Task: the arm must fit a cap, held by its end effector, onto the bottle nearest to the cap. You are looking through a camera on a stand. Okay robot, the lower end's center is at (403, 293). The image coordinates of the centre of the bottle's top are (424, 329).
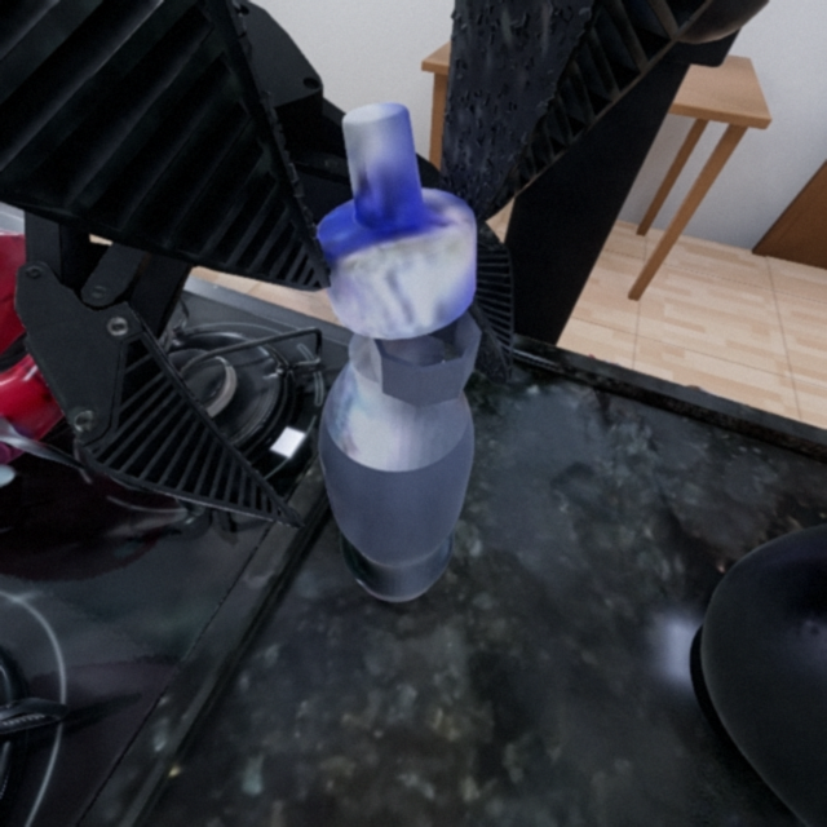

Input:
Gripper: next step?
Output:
Swing the cap's upper end 9 degrees right and 4 degrees to the near side, pivoting on its lower end. Shift the cap 5 mm right and 3 mm to the near side. Then guide it straight on.
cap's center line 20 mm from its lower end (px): (387, 191)
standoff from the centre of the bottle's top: 6 mm
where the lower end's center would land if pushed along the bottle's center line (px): (402, 317)
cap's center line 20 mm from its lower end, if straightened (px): (404, 194)
